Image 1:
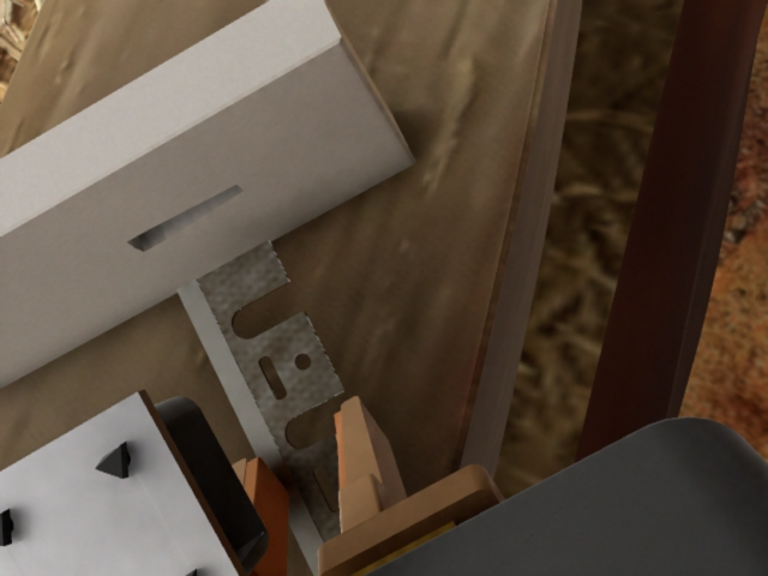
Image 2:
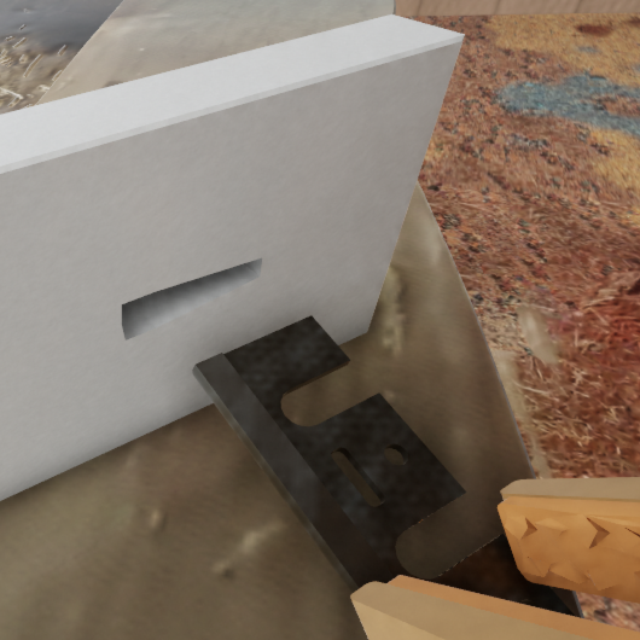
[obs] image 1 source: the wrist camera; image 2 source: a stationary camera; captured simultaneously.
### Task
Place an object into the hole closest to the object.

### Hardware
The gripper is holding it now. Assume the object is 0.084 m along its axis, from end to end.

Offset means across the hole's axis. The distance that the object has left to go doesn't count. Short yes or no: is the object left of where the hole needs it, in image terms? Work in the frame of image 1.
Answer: No
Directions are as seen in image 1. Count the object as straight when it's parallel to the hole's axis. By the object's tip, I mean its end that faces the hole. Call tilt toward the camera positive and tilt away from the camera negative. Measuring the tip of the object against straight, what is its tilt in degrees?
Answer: +12.7°
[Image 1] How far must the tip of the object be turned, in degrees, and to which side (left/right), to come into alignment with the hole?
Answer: 5.1 degrees, right
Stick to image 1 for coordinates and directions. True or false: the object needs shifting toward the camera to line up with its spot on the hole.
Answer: True
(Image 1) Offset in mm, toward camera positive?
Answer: -1 mm
